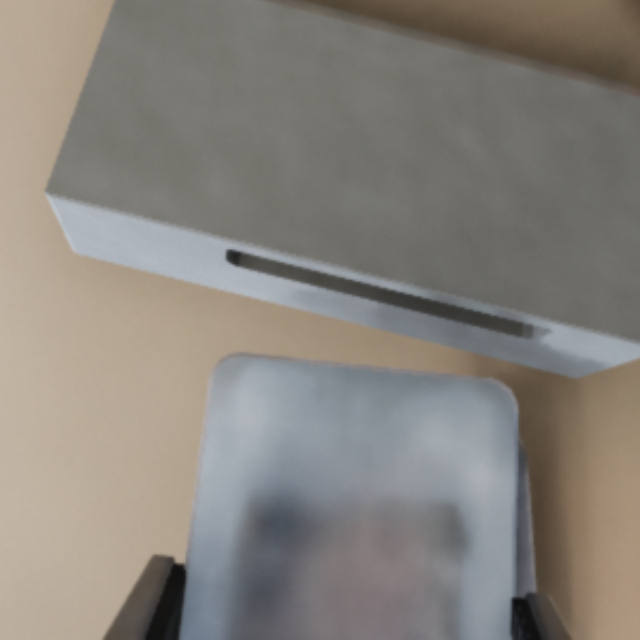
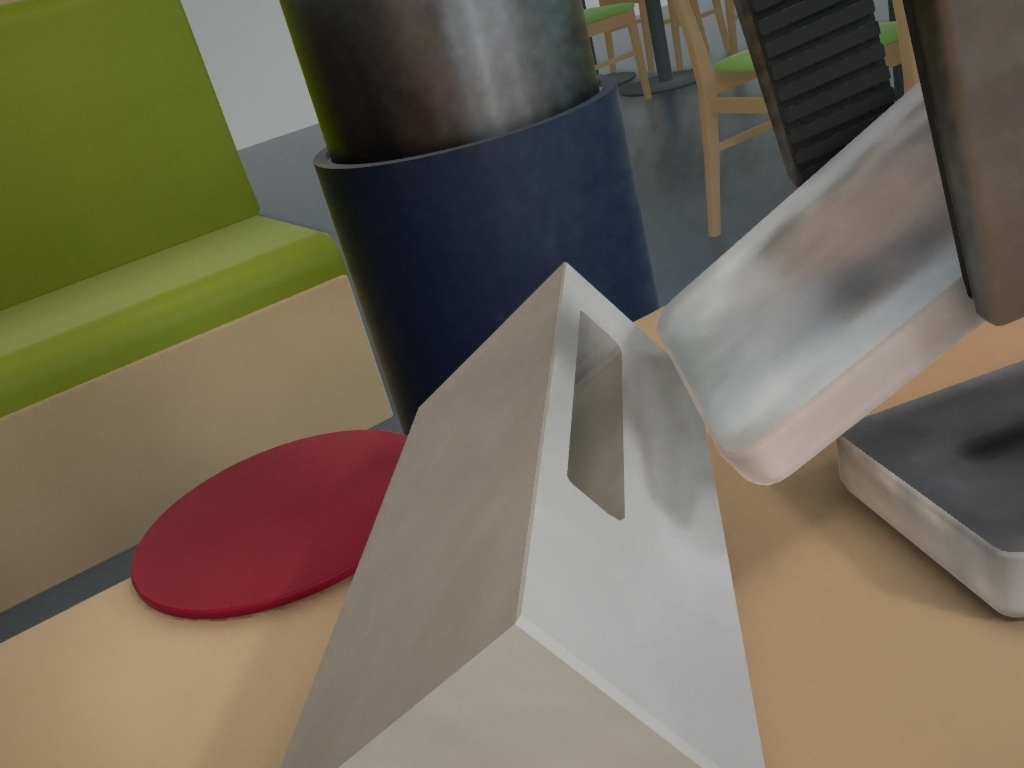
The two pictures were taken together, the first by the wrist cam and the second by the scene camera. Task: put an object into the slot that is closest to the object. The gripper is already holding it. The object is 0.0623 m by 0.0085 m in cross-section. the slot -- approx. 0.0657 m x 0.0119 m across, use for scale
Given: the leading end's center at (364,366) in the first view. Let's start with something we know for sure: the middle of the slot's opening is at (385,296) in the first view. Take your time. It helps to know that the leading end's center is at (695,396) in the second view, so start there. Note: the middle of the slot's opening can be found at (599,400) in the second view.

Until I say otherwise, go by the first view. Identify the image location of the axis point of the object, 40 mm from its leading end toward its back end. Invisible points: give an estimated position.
(348,581)

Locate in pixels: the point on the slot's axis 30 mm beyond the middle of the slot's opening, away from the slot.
(356,451)

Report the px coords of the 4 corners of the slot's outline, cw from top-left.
(226,248), (555,330), (533,340), (224,263)

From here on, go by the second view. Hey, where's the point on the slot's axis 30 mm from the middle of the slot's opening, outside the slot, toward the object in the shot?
(726,285)

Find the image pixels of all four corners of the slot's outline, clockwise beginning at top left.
(580,309), (621,346), (625,527), (566,479)

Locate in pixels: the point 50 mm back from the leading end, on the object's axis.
(932,196)

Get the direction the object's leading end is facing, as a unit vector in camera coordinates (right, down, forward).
[-0.72, 0.65, 0.25]

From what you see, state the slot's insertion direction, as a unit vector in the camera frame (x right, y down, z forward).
[-0.66, 0.64, 0.39]

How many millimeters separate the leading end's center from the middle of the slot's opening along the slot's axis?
12.4 mm

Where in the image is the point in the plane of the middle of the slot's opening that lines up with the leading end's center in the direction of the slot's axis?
(644,439)

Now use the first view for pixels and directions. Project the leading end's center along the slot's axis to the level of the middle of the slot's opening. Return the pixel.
(375,307)

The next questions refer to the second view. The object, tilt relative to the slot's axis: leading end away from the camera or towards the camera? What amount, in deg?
Towards, 8°

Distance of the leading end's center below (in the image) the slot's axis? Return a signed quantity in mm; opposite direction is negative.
10.6

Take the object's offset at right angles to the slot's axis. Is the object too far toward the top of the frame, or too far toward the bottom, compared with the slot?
Too far toward the bottom

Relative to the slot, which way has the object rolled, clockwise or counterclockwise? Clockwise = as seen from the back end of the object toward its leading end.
Counterclockwise

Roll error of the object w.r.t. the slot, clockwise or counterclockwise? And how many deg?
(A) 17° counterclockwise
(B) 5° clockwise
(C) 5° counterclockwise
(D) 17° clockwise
C

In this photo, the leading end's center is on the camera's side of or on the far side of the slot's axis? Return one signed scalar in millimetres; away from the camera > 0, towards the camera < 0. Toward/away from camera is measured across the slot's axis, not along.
4.3

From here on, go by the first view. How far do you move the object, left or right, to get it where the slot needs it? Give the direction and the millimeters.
1.5 mm right

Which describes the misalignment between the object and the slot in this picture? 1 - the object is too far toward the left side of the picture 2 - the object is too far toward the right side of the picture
1
